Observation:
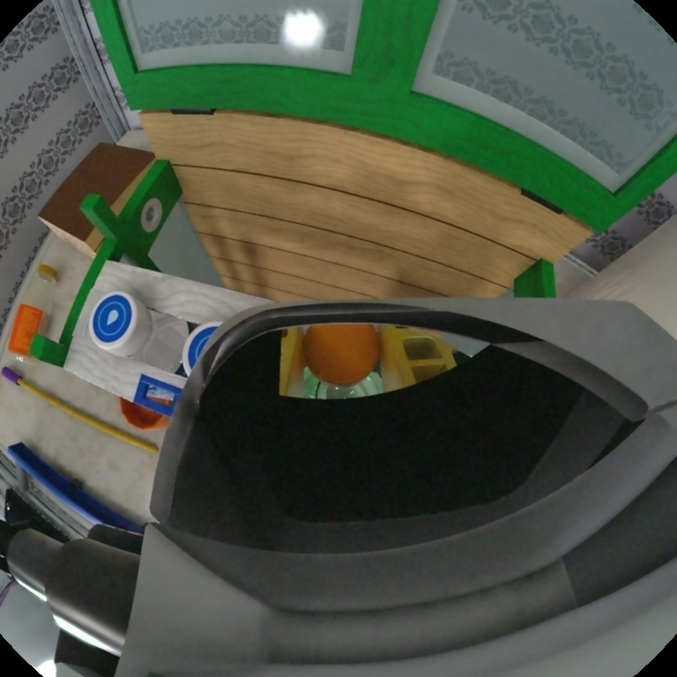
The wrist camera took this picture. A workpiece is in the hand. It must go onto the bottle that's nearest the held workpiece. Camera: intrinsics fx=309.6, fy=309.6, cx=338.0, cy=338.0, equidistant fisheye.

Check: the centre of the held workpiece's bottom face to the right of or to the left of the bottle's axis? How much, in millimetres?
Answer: Left, 4.8 mm

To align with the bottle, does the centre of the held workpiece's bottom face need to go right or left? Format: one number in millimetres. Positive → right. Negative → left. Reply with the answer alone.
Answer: 4.8

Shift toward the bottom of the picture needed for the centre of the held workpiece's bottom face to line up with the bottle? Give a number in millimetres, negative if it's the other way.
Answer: 17.1

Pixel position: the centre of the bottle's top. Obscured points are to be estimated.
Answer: (351, 394)

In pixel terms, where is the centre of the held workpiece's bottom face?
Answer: (341, 352)

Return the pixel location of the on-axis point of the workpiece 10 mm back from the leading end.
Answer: (341, 347)

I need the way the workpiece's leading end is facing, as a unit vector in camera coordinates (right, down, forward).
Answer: [0.00, 0.23, 0.97]

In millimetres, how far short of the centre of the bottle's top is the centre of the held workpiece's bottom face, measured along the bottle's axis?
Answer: Can't tell exactly when looking along the axis: probably 0 to 9 mm. A side view would help.

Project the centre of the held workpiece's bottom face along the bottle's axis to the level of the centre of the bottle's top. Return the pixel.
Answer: (340, 354)

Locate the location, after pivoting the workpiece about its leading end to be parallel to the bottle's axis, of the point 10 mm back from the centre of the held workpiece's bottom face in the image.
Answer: (343, 346)
